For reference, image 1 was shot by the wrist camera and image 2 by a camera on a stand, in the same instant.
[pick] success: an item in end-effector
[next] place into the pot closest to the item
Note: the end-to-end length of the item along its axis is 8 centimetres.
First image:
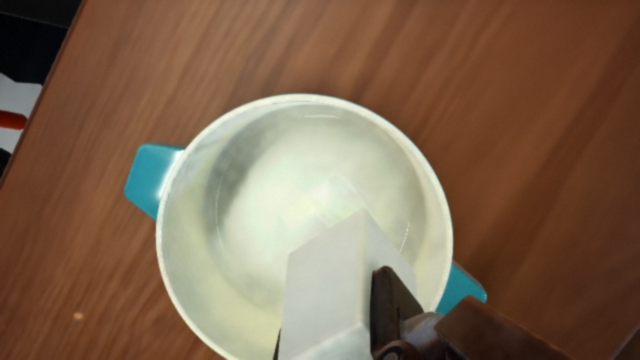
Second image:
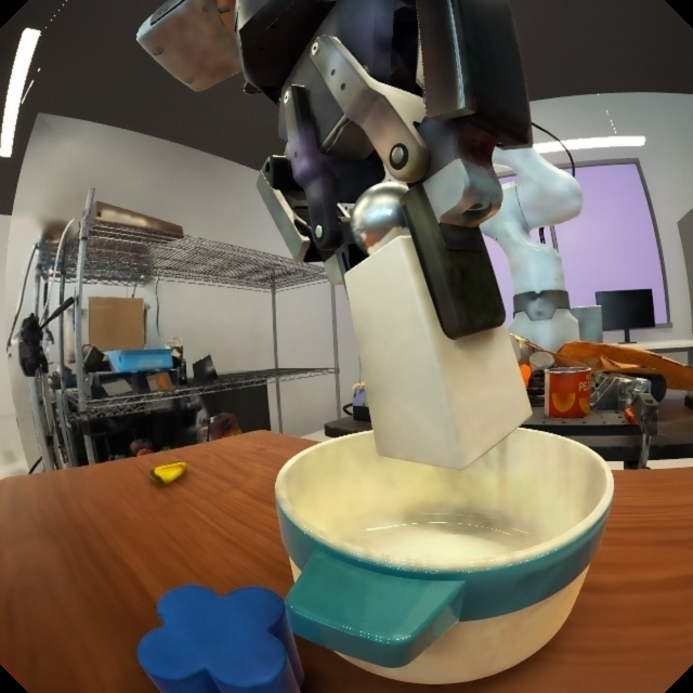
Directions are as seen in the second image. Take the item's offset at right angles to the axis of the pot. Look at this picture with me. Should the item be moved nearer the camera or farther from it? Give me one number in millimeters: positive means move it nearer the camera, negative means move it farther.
-21.8 mm
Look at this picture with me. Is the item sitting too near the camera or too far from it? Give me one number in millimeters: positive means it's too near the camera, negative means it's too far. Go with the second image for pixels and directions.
+21.8 mm
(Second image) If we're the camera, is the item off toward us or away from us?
toward us
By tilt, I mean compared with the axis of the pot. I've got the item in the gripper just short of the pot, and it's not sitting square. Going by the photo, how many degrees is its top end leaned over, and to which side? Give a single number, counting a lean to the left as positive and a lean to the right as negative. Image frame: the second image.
13°
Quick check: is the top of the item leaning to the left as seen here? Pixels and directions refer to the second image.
Yes.
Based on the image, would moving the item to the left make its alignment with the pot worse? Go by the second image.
No
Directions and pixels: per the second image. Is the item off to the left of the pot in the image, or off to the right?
It's off to the right.
